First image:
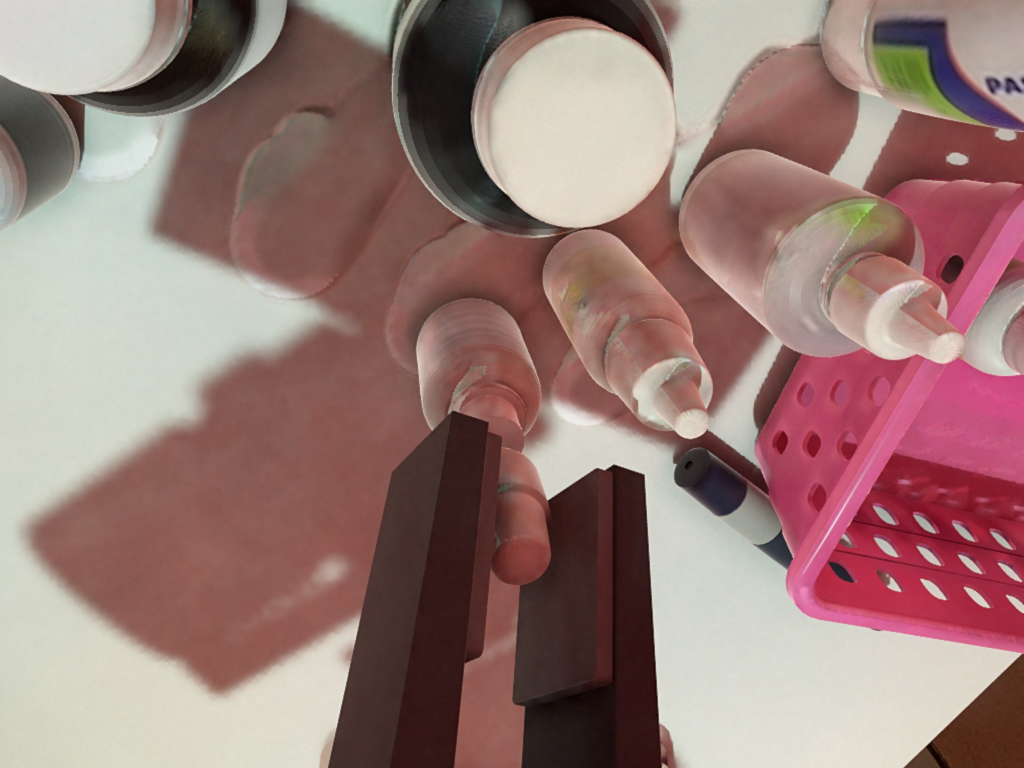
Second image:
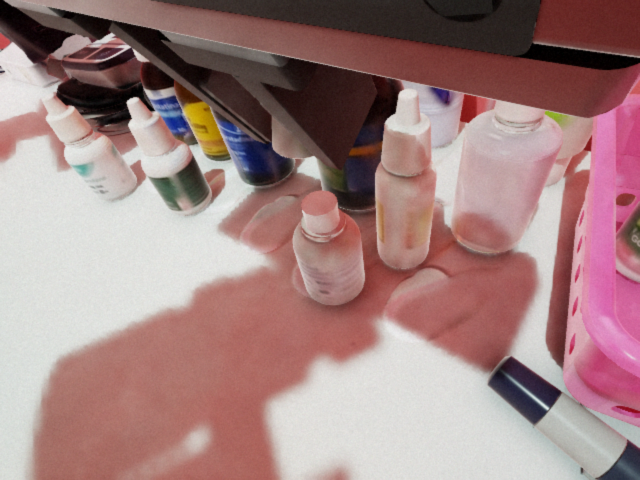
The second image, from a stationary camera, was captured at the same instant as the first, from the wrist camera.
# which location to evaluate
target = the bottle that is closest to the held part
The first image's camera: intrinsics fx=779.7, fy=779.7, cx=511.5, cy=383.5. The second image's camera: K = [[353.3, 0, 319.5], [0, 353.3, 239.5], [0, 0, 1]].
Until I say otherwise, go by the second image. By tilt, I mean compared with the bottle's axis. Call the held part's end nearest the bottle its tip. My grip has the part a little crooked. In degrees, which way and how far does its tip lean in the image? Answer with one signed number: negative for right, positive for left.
7°

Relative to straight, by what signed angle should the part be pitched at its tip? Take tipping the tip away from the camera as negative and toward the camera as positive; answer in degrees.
-3°

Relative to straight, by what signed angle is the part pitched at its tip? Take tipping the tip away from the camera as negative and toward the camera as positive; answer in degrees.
+3°

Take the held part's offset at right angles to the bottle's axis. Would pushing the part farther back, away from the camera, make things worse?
Yes

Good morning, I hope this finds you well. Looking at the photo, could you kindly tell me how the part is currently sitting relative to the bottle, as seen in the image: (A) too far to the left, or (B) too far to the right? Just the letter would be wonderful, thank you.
A

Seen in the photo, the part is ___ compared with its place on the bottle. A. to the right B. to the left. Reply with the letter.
B
